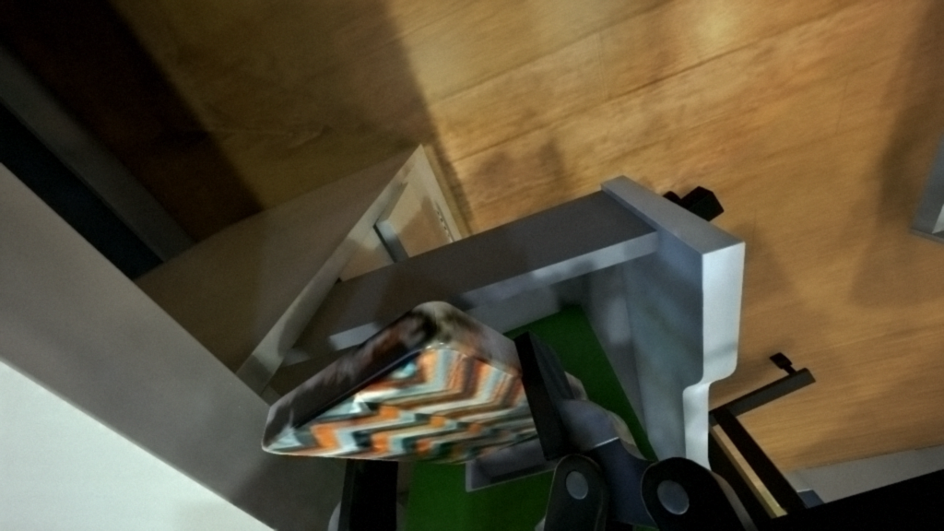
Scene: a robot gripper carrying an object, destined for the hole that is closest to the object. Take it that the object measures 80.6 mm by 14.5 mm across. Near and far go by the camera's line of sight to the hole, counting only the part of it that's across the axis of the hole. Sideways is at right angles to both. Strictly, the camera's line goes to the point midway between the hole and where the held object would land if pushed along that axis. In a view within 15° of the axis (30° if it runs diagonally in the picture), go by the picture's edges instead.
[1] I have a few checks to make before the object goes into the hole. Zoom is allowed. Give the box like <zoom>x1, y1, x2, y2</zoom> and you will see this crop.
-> <zoom>200, 11, 720, 531</zoom>
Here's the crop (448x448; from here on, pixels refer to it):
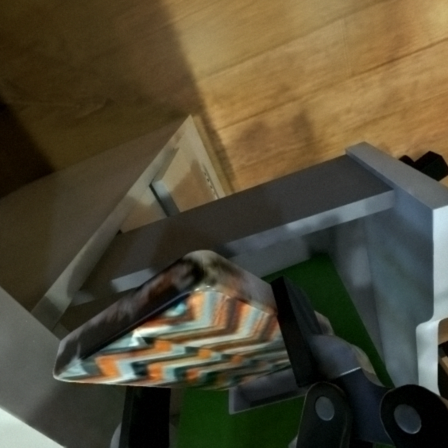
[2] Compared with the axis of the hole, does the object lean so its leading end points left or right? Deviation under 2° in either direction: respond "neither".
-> right
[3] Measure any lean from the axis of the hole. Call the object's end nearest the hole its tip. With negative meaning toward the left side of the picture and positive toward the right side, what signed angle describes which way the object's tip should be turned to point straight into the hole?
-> -19.0°
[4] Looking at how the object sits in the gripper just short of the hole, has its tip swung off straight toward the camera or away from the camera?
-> Its tip has swung 11.9° away from the camera.
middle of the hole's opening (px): [291, 382]
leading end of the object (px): [274, 356]
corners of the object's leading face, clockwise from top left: [224, 365], [326, 319], [337, 346], [228, 390]
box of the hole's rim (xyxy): [233, 351, 361, 412]
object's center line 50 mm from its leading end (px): [220, 343]
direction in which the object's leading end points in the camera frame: [0.60, 0.46, 0.65]
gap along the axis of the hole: 28.5 mm
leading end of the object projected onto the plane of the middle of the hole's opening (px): [292, 380]
